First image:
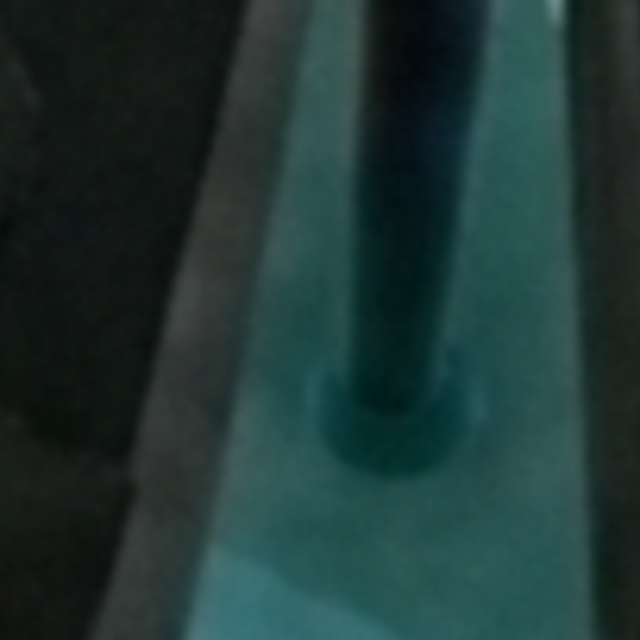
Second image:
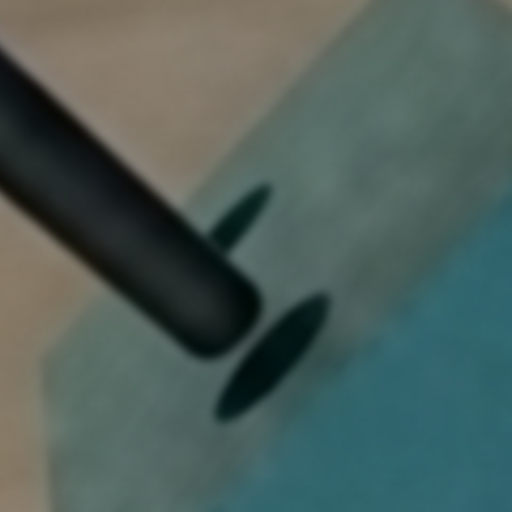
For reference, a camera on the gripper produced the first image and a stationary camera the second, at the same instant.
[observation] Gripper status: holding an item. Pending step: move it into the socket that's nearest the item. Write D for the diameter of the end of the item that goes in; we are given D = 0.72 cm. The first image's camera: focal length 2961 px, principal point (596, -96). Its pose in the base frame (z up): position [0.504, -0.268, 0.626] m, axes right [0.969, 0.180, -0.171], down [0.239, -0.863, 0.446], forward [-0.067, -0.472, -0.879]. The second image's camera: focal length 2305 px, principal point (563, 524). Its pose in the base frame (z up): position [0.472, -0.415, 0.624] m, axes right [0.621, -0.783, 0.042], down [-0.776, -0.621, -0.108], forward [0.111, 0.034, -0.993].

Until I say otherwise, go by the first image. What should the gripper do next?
It's lined up and straight, so push it straight in.
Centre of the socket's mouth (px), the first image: (394, 398)
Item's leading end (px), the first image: (390, 384)
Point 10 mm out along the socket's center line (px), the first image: (400, 324)
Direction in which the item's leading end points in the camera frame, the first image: [-0.10, 0.58, 0.81]
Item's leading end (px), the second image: (241, 336)
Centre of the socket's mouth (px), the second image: (272, 357)
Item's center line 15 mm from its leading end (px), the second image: (65, 180)
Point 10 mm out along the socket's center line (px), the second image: (156, 257)
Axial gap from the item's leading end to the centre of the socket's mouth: 3 mm
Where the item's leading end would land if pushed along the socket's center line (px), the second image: (270, 361)
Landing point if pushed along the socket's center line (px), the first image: (388, 402)
